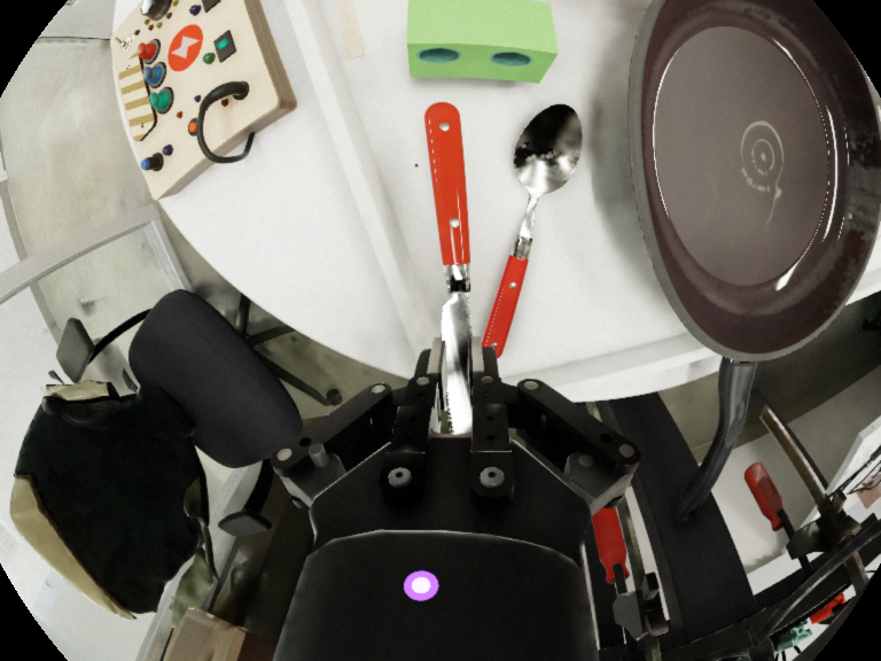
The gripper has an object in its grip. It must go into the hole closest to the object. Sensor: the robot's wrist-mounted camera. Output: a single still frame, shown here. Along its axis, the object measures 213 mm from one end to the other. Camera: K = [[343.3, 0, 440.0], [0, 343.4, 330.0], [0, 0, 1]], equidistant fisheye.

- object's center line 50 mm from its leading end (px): (449, 190)
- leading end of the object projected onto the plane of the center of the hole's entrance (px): (440, 67)
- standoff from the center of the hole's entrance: 23.6 mm
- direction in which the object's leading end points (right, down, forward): [-0.09, -0.97, -0.21]
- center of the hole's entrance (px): (438, 55)
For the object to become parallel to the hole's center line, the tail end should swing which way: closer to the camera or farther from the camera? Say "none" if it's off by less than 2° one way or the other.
none
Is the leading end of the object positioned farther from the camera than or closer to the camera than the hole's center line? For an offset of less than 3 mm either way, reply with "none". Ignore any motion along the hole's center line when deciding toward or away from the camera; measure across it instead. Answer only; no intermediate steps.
farther
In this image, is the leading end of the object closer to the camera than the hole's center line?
no
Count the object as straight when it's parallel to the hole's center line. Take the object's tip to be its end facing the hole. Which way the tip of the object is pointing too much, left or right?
It points too much to the left.
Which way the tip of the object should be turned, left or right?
It should be turned to the right.
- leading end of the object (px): (440, 102)
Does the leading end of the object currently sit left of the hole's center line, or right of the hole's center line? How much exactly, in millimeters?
right, 0.5 mm
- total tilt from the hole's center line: 4.6°
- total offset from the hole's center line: 12.3 mm
